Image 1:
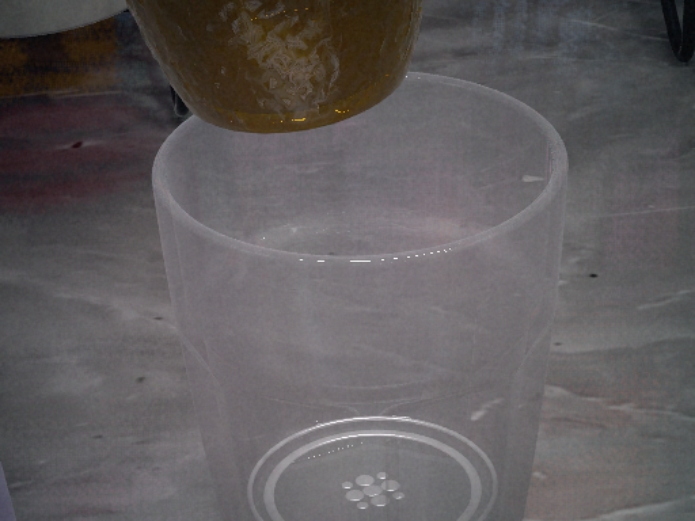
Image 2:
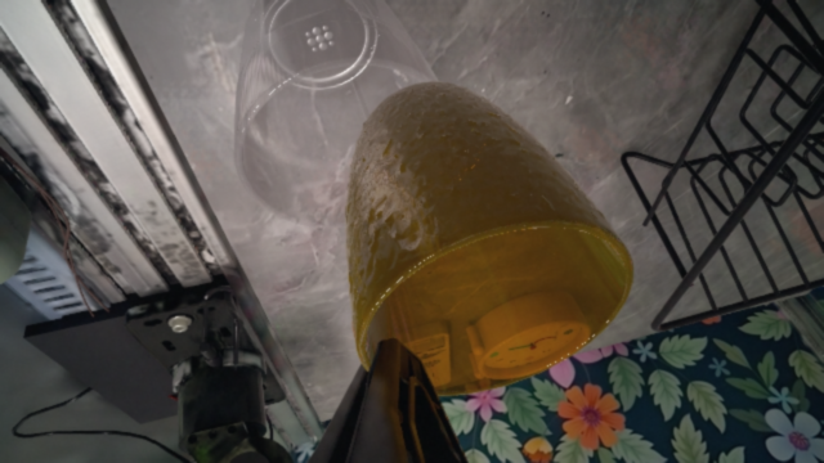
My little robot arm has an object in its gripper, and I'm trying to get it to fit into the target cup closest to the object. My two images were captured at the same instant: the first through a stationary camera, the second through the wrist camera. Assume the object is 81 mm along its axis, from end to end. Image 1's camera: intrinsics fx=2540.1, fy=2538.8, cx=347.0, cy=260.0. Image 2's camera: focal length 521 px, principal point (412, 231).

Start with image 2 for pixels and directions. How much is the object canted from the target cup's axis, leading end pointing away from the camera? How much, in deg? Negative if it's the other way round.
6
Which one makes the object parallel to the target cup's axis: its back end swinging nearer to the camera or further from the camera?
further
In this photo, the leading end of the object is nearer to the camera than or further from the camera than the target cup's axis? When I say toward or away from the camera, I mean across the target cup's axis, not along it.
nearer
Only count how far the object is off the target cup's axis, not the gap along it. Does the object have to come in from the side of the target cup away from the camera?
No
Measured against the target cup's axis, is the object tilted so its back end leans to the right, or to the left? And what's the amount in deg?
left, 1°
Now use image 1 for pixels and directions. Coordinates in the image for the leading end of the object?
(296, 76)
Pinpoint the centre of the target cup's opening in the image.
(359, 157)
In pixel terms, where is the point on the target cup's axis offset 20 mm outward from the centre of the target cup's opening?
(355, 67)
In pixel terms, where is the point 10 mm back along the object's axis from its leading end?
(288, 34)
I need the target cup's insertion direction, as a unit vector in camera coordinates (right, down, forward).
[0.04, 0.87, 0.50]
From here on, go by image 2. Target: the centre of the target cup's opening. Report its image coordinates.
(351, 157)
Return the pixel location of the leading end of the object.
(424, 140)
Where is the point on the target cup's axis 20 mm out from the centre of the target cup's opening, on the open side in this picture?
(362, 196)
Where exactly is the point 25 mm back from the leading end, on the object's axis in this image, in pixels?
(442, 184)
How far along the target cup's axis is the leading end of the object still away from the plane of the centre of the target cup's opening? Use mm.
6.9 mm
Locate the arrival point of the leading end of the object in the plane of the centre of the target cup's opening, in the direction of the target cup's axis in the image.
(419, 128)
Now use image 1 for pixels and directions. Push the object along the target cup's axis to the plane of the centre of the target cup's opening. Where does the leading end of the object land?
(297, 106)
